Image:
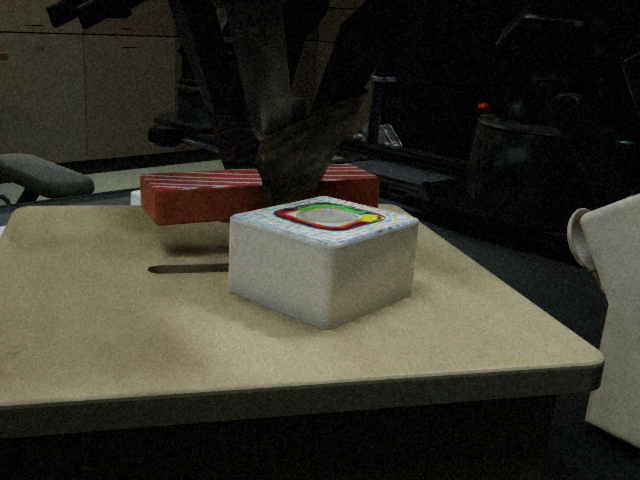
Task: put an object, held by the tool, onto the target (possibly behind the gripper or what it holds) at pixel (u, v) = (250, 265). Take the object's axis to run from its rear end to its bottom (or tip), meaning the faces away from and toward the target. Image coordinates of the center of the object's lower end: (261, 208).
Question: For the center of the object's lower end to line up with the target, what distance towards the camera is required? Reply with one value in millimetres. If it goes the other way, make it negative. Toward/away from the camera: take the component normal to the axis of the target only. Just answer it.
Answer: 26
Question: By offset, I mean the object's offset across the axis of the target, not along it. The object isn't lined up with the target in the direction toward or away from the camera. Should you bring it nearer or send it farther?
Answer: Nearer
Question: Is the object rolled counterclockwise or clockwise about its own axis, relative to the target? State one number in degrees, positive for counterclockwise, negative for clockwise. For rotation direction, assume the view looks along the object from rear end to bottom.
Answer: 9
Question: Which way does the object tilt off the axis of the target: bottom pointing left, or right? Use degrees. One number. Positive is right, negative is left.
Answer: 1
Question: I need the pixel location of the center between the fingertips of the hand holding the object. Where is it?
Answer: (261, 208)
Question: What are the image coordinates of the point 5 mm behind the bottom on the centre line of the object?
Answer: (262, 193)
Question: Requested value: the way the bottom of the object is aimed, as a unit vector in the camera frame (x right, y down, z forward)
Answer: [-0.03, 0.96, 0.29]
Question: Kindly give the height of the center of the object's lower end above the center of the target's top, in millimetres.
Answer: 11 mm
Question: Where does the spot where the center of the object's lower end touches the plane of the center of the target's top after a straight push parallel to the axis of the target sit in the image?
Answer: (260, 241)
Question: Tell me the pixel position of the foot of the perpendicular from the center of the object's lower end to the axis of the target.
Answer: (251, 229)
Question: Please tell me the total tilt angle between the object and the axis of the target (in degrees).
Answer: 1 degree
